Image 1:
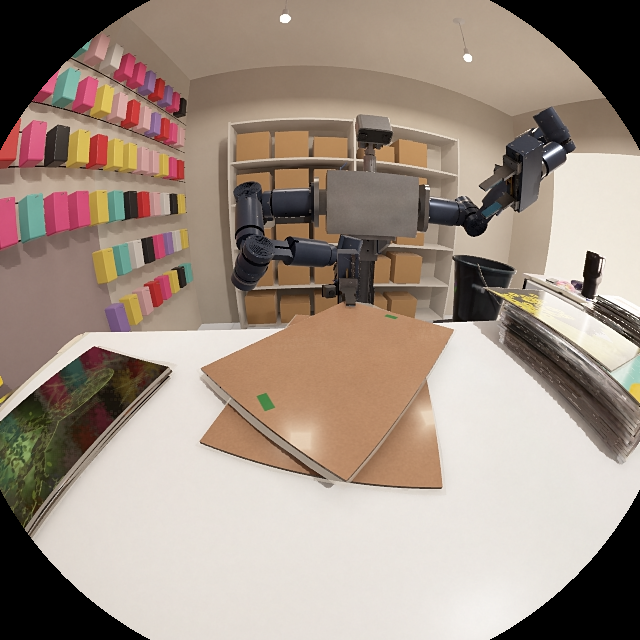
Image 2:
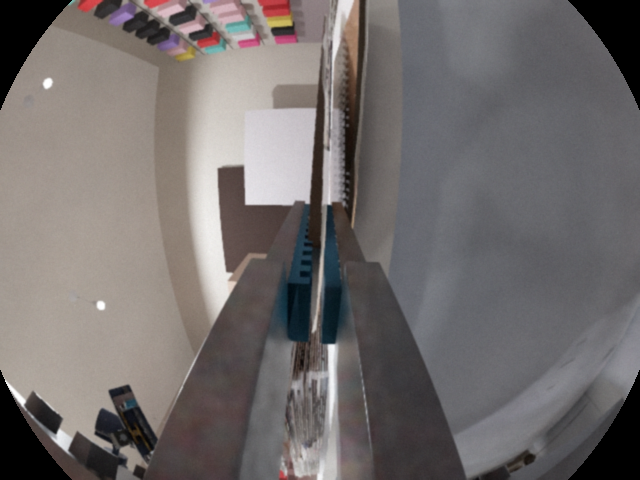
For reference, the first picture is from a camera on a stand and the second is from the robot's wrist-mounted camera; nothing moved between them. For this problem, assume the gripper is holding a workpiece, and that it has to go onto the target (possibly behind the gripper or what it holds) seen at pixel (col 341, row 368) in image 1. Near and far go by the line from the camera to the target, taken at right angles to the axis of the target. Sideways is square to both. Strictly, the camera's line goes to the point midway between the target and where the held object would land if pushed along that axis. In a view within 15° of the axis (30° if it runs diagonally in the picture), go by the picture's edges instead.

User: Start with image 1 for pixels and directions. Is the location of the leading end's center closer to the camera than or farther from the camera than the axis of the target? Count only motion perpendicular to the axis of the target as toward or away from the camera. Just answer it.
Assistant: Farther
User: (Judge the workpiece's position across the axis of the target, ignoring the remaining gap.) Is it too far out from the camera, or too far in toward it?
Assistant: Too far out from the camera, 24.7 mm.
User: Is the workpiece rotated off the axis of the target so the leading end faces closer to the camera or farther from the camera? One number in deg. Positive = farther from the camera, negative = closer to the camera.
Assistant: -1
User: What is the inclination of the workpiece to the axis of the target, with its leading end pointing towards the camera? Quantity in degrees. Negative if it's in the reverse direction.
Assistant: 1
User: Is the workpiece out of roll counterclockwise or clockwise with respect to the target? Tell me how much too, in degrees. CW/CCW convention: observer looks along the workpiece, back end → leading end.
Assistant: Clockwise, 27 degrees
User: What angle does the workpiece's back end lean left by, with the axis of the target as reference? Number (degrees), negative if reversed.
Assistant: 1
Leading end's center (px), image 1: (349, 349)
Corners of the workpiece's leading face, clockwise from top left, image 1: (198, 370), (349, 300), (457, 329), (344, 488)
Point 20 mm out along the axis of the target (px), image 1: (342, 354)
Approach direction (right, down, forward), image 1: [0.00, 0.91, 0.41]
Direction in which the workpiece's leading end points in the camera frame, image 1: [0.02, 0.91, 0.40]
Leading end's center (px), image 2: (323, 156)
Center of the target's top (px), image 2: (335, 145)
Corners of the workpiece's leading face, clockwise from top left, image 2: (328, 12), (325, 308), (316, 342), (322, 139)
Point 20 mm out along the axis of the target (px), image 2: (315, 144)
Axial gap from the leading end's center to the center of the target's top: 11.7 mm
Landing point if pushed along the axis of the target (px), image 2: (335, 156)
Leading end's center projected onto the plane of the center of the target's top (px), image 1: (348, 357)
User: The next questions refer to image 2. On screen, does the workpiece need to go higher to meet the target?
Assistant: Yes
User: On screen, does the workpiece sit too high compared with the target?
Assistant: No
